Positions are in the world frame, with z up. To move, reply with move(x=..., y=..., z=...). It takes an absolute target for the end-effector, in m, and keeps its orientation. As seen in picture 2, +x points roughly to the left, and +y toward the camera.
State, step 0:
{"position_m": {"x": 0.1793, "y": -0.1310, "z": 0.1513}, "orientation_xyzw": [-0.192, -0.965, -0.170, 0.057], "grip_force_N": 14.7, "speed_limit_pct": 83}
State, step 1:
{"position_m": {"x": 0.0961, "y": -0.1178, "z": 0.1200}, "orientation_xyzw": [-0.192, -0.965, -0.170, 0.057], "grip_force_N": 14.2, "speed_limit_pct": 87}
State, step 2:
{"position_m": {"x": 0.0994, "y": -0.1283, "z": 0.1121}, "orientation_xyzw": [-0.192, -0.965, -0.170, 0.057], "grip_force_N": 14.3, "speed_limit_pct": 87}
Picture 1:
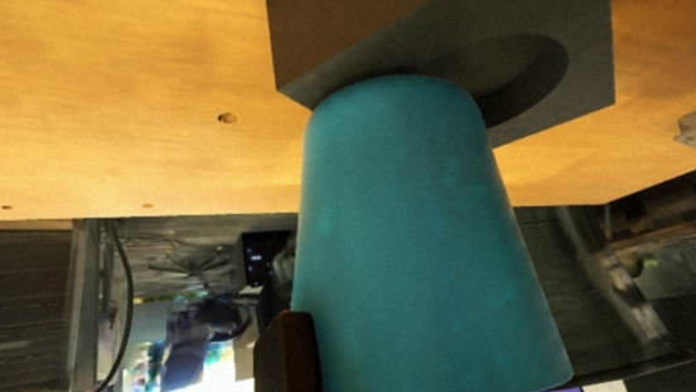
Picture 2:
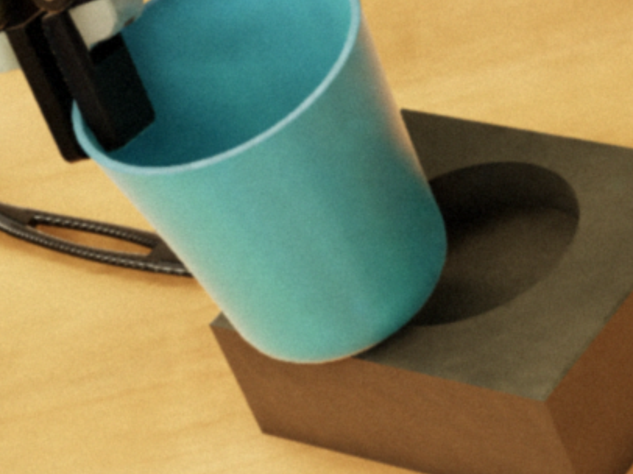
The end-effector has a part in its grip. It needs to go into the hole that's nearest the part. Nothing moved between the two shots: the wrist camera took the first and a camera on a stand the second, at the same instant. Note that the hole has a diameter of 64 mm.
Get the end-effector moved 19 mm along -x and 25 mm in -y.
move(x=0.0804, y=-0.1533, z=0.1121)
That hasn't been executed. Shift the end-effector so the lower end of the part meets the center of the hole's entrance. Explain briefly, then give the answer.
Now at {"x": 0.0994, "y": -0.1283, "z": 0.1121}
Move by {"x": -0.0312, "y": -0.0063, "z": -0.0028}
x: 0.0994 - 0.0312 = 0.0682
y: -0.1283 - 0.0063 = -0.1346
z: 0.1121 - 0.0028 = 0.1093
Answer: move(x=0.0682, y=-0.1346, z=0.1093)
